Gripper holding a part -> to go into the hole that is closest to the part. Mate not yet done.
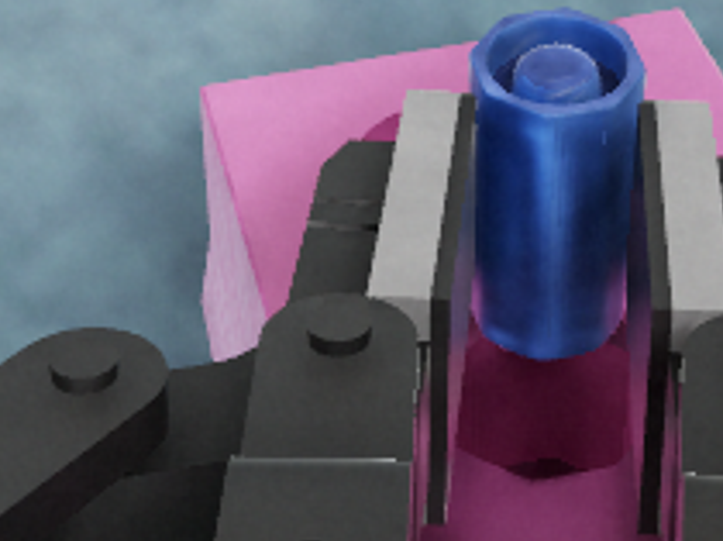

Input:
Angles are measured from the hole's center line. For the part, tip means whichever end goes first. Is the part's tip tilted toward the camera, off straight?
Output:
No.
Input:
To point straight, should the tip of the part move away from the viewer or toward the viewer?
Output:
toward
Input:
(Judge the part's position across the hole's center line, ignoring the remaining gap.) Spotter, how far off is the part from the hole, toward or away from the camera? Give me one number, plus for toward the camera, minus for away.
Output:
-11.5 mm
